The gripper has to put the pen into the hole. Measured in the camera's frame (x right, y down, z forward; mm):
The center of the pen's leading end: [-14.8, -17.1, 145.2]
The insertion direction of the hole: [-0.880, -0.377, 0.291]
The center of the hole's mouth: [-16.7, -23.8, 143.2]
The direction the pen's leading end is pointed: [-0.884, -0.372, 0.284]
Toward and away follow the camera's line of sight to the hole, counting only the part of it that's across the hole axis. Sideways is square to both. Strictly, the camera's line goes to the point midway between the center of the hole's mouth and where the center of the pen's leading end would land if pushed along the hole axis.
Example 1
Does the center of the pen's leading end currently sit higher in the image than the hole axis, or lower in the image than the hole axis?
Lower

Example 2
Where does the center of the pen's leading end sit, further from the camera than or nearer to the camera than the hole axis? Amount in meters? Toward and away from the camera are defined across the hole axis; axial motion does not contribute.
0.003 m further

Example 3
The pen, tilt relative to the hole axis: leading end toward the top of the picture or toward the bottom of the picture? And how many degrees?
0°

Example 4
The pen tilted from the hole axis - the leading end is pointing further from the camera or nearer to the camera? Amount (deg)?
0°
